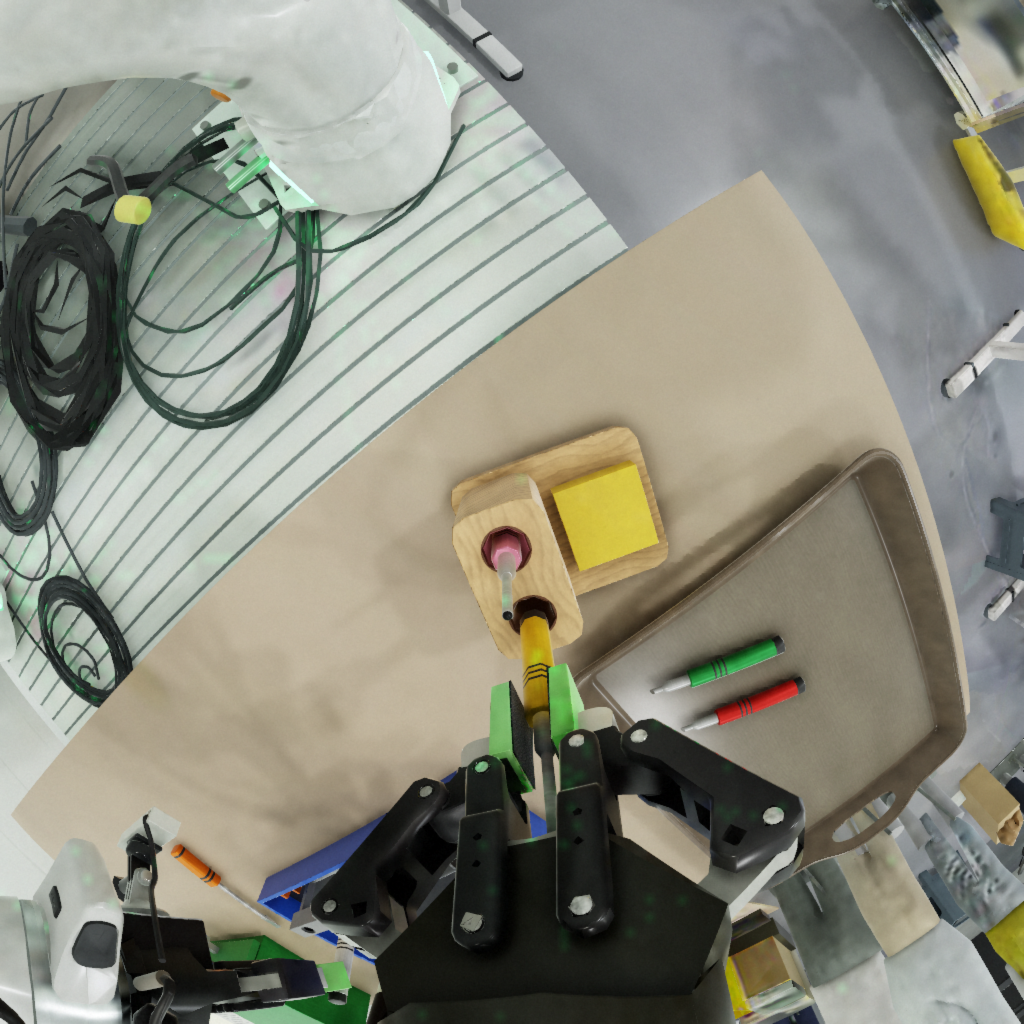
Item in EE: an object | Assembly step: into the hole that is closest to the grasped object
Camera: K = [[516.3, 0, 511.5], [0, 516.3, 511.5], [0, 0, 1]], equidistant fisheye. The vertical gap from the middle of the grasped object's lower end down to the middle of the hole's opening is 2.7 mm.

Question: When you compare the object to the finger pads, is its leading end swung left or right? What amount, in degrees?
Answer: 1° left
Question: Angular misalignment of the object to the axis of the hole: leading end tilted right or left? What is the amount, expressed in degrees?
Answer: 1° right
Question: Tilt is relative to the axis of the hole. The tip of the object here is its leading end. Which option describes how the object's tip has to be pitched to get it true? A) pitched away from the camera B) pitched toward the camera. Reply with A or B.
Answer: A
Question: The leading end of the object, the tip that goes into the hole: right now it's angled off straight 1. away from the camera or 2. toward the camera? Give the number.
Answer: 2
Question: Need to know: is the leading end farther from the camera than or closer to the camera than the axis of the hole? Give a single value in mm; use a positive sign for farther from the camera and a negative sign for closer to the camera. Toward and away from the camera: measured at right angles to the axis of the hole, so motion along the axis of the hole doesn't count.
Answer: +0.4
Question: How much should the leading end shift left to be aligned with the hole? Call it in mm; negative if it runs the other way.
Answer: +0.3
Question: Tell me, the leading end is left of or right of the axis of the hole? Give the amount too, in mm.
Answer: 0.3 mm right
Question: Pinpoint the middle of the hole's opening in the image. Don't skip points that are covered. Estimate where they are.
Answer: (532, 617)
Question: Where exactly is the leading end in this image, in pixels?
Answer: (533, 620)
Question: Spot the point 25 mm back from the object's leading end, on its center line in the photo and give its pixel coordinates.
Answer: (536, 647)
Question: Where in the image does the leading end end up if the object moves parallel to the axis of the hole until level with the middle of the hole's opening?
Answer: (533, 617)
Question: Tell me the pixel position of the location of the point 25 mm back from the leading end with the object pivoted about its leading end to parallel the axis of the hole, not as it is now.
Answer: (536, 645)
